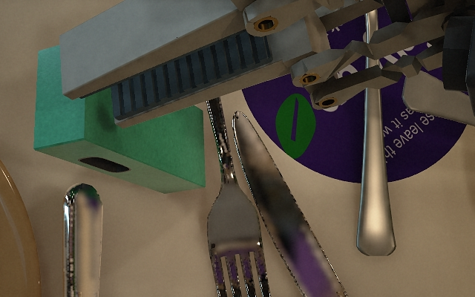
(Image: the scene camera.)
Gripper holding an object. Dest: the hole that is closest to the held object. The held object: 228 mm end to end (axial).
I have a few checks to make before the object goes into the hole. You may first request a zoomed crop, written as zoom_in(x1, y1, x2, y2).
zoom_in(0, 67, 230, 297)
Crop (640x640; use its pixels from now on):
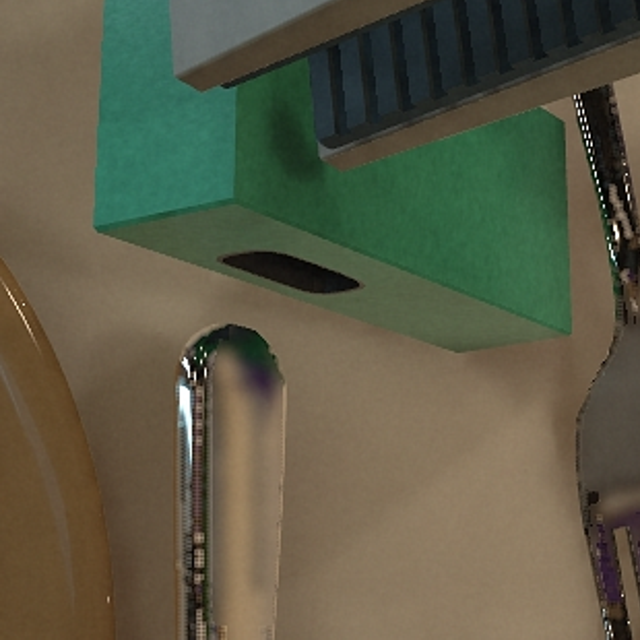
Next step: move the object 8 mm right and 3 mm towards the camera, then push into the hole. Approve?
Yes. It's already straight, so go ahead.
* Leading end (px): [234, 328]
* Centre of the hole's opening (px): [295, 273]
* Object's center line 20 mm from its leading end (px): [230, 478]
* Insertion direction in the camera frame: [-0.05, -0.96, 0.29]
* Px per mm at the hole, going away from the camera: 2.0
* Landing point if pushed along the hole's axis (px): [235, 277]
